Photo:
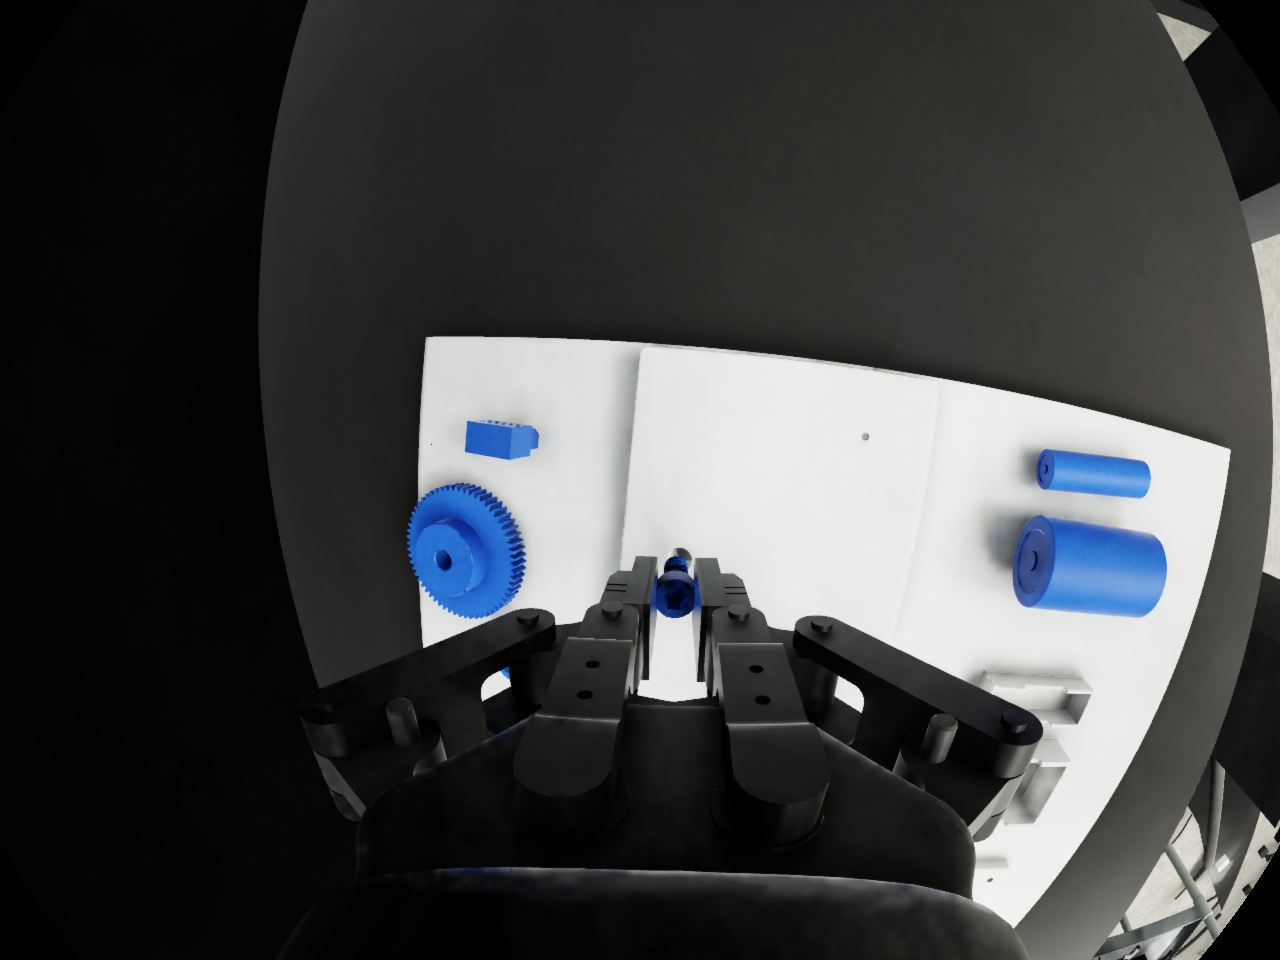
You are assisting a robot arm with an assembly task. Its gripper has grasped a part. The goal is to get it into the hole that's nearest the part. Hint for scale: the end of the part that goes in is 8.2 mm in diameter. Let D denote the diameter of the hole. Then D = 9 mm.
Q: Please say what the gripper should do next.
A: Tilt the part's rear end 13 degrees to the left and 2 degrees toward the top of the picture, pivoting on its leading end. Move the part 0.8 mm to the left. Then slide it straight in.
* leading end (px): (676, 566)
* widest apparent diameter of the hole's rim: 25 px
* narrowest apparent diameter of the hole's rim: 23 px
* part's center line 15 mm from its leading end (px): (675, 582)
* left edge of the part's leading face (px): (664, 566)
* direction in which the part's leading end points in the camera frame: [0.08, -0.18, 0.98]
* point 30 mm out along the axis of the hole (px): (657, 586)
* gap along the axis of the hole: 8.5 mm
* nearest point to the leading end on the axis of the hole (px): (673, 566)
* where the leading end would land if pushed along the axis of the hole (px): (681, 559)
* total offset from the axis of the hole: 0.8 mm
